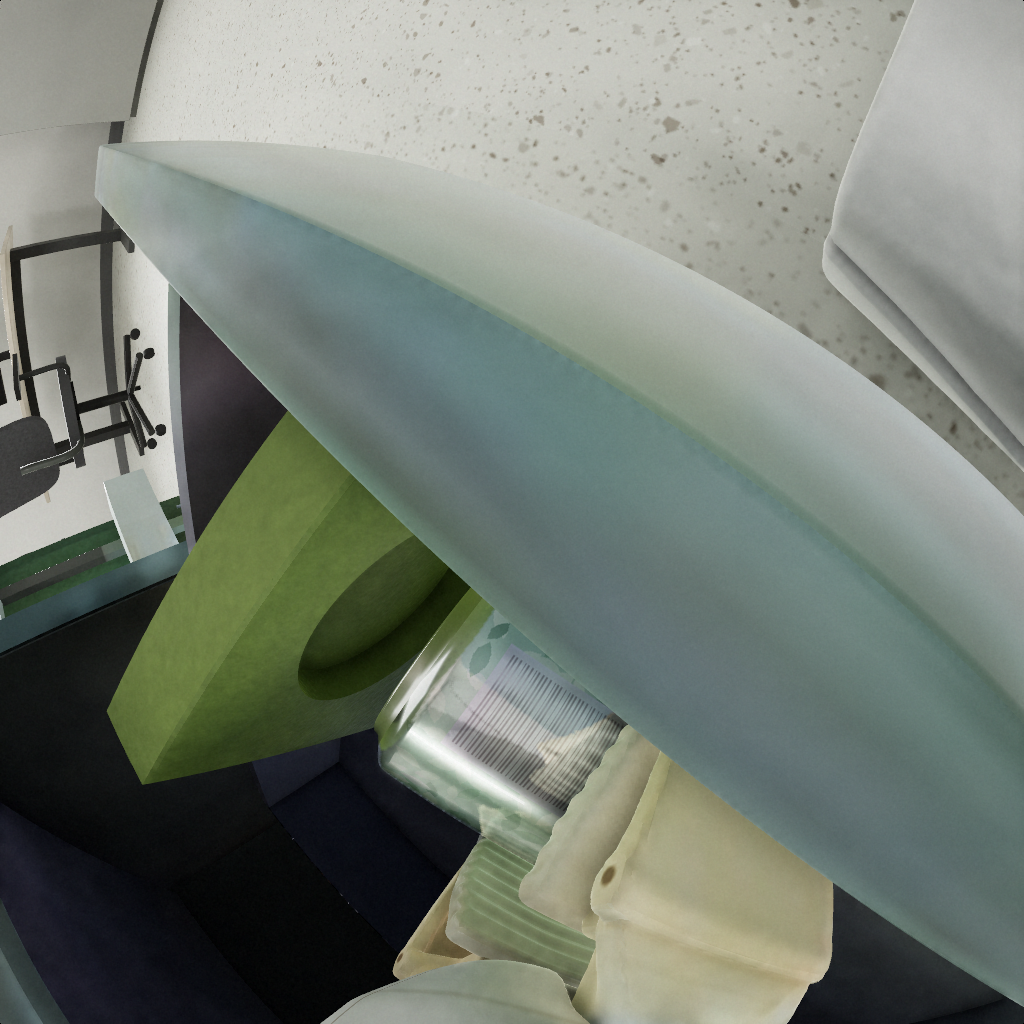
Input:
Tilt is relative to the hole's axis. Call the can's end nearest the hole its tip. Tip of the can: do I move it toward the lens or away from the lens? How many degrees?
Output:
Away from the lens, 13°
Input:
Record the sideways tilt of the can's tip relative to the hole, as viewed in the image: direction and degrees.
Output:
Left, 10°
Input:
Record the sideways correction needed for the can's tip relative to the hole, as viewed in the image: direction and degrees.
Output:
Right, 10°
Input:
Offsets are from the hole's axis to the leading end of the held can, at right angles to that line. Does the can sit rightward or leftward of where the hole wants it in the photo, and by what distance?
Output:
Leftward, 1 mm
